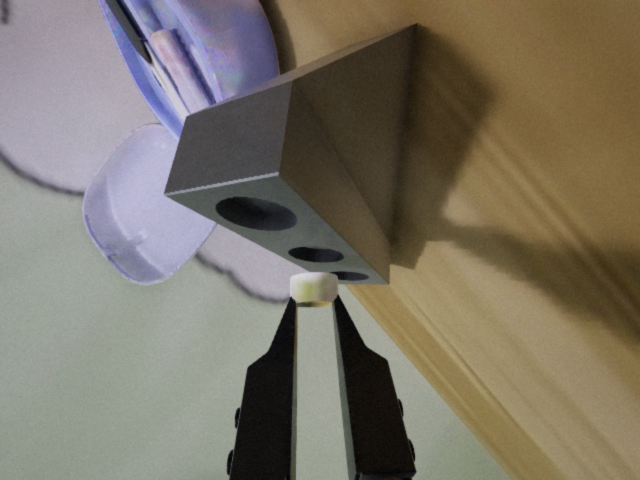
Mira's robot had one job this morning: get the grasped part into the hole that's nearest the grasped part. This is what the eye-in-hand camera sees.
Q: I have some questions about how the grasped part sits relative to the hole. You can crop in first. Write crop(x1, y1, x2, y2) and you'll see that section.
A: crop(260, 220, 370, 330)
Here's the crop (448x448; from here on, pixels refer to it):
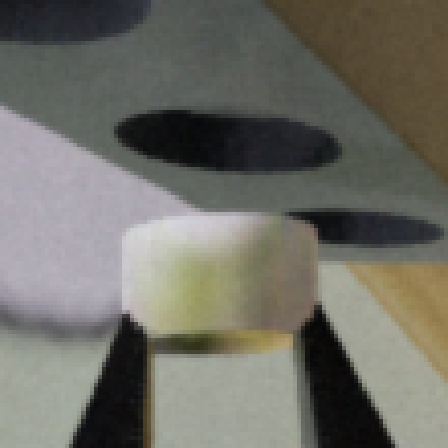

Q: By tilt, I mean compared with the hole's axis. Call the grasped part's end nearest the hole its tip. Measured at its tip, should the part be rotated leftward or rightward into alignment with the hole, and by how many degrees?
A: Rightward, 7°

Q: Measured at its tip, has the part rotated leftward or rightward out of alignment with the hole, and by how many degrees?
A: Leftward, 7°

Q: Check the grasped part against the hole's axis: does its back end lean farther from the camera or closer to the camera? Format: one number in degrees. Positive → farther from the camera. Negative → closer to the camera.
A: -2

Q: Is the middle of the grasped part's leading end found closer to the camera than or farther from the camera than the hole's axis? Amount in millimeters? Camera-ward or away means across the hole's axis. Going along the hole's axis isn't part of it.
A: 0.4 mm farther

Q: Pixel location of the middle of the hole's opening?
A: [228, 144]

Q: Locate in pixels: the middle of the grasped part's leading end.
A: [219, 235]

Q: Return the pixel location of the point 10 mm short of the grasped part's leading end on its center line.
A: [223, 335]

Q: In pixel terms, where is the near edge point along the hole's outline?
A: [231, 110]

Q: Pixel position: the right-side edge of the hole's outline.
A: [342, 153]

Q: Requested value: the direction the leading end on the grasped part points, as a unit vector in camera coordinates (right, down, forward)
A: [-0.04, -0.94, 0.35]

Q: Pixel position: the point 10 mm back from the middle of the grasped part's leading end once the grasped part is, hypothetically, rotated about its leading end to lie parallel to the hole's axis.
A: [211, 335]

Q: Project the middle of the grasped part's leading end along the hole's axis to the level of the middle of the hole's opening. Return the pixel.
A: [227, 145]
